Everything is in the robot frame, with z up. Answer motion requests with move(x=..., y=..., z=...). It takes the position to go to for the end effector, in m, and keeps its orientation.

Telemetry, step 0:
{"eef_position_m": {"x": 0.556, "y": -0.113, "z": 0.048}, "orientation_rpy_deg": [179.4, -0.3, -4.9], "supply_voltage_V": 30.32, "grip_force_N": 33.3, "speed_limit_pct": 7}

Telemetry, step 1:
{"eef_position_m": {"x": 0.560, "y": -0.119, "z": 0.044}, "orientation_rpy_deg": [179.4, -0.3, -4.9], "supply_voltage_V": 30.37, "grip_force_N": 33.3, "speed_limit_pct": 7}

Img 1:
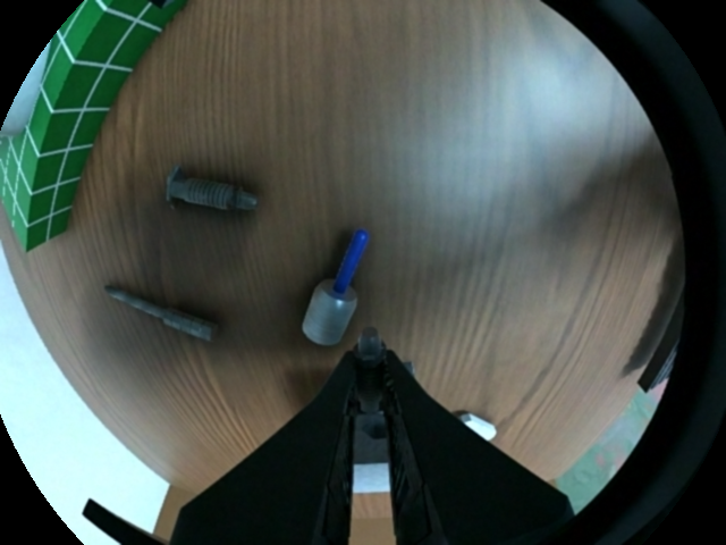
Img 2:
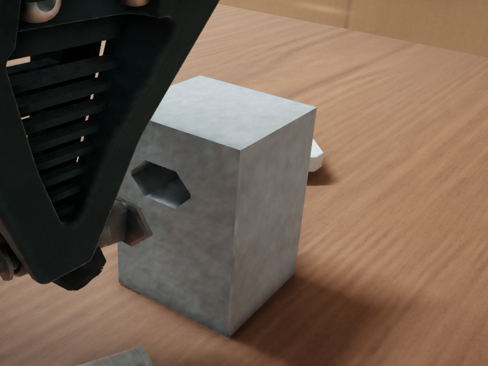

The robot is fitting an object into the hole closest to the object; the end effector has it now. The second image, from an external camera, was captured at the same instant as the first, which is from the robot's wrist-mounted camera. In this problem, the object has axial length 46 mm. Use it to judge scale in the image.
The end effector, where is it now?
{"x": 0.560, "y": -0.119, "z": 0.044}
